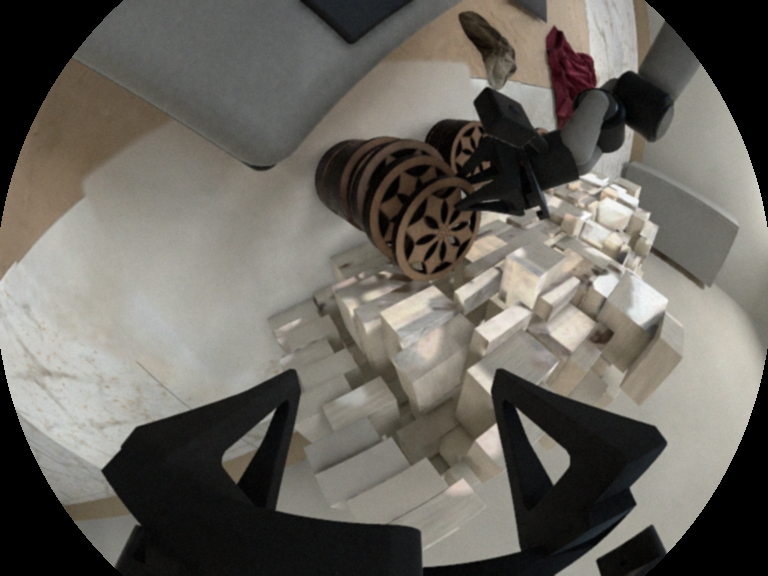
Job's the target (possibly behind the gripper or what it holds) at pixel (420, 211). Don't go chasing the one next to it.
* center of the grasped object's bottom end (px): [438, 229]
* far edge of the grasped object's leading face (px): [465, 245]
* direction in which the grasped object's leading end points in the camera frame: [-0.51, -0.53, 0.68]
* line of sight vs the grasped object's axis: 49°
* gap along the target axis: 19.3 mm
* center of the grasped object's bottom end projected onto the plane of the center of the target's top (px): [428, 223]
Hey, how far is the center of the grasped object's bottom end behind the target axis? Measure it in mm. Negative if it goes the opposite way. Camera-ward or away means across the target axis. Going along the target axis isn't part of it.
22.8
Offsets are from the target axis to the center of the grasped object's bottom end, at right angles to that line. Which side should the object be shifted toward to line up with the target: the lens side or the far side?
the lens side
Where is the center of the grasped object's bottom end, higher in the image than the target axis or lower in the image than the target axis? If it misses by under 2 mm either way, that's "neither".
lower
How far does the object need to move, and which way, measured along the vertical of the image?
8.6 mm toward the top
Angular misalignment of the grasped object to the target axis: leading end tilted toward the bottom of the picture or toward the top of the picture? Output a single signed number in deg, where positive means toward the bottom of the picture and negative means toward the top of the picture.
0
